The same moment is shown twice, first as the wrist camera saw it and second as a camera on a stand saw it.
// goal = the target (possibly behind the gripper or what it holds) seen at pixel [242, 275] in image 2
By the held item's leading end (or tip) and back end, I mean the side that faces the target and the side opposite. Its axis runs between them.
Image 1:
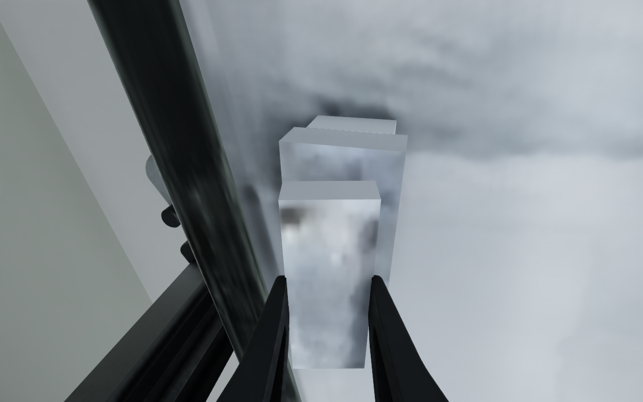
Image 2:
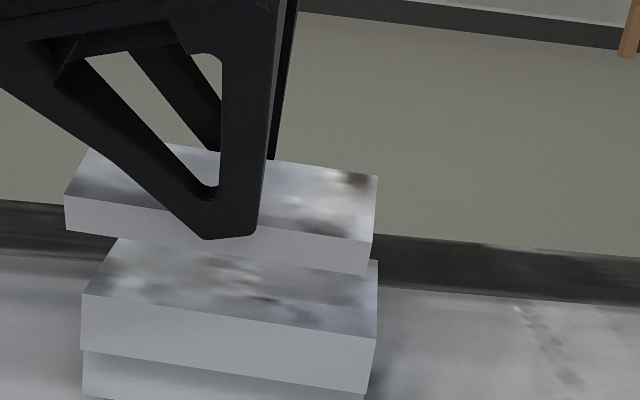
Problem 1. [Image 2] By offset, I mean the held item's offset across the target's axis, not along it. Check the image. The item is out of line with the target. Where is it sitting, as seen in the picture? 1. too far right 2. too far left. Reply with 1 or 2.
2
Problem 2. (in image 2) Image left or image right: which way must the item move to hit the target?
Image right
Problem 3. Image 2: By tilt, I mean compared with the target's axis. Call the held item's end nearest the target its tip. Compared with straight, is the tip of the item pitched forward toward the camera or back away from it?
The tip is pitched back away from the camera.
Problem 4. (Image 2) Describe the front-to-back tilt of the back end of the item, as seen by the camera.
Leaning toward the camera
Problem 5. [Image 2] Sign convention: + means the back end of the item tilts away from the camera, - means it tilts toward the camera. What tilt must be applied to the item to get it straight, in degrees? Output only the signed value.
+15
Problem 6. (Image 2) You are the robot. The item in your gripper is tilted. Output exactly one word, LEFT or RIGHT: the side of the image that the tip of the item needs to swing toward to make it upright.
LEFT
